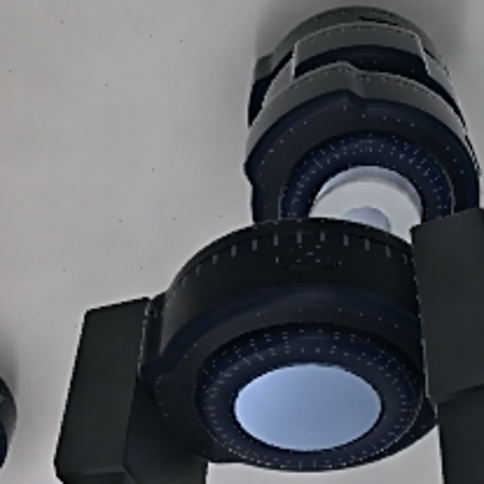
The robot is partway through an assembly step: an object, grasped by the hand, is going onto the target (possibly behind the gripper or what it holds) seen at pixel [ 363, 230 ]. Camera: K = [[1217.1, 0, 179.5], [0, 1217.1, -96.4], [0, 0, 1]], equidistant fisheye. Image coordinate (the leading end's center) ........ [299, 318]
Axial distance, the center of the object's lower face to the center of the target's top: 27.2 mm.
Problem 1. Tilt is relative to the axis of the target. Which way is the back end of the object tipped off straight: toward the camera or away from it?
The back end is tipped away from the camera.
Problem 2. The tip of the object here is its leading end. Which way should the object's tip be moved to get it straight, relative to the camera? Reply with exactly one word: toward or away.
away
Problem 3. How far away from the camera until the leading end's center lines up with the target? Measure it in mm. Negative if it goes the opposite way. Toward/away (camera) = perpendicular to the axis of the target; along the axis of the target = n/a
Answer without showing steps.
5.9
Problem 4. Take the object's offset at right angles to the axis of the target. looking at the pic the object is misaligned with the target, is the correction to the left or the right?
to the right
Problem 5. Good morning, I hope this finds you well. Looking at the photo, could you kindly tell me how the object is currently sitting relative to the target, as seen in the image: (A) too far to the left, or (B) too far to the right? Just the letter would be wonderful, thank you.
A
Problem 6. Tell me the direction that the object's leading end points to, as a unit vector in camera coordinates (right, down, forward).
[0.08, -0.49, 0.87]
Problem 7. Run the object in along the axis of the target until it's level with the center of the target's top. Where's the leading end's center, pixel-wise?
[301, 192]
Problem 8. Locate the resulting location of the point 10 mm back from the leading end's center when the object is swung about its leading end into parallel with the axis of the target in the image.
[298, 376]
